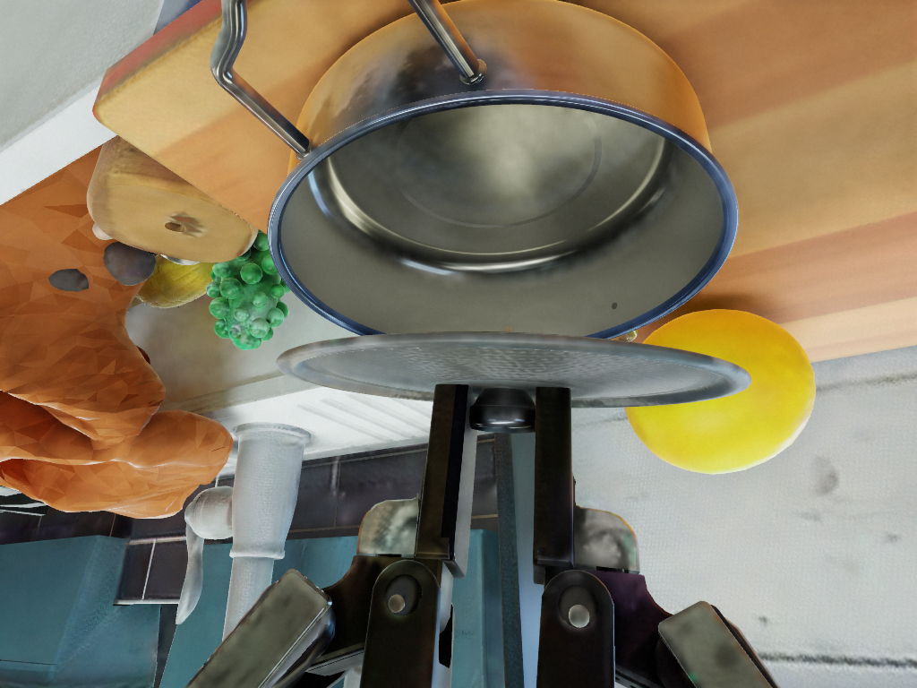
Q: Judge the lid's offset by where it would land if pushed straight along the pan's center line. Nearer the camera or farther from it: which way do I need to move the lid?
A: Nearer the camera.
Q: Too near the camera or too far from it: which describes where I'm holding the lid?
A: Too far from it.
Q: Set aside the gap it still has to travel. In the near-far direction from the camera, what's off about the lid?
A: It's too far from the camera.
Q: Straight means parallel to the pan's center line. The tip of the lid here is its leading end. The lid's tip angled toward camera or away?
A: toward
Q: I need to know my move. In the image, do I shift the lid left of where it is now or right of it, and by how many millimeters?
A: Left of it, 1.1 mm
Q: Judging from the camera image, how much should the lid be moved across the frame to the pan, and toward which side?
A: 1.1 mm toward the left
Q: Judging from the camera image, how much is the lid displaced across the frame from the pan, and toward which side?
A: 1.1 mm toward the right
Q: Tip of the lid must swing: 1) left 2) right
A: 1
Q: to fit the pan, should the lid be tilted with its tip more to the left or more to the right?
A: left
